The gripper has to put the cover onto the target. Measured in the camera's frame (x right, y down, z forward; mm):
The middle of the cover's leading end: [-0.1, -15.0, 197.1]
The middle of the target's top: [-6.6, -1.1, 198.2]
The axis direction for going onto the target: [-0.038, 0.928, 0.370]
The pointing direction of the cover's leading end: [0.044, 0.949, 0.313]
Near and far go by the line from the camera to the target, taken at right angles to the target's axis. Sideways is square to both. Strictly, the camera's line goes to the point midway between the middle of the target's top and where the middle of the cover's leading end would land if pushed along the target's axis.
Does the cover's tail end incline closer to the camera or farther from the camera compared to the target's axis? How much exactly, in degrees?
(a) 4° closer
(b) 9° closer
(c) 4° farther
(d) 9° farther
c

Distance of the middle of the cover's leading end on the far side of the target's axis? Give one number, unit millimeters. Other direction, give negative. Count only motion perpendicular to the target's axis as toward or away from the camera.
4.1

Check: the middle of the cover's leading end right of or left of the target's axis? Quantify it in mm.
6.0 mm right

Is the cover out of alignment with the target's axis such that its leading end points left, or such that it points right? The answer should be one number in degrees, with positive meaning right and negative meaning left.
5
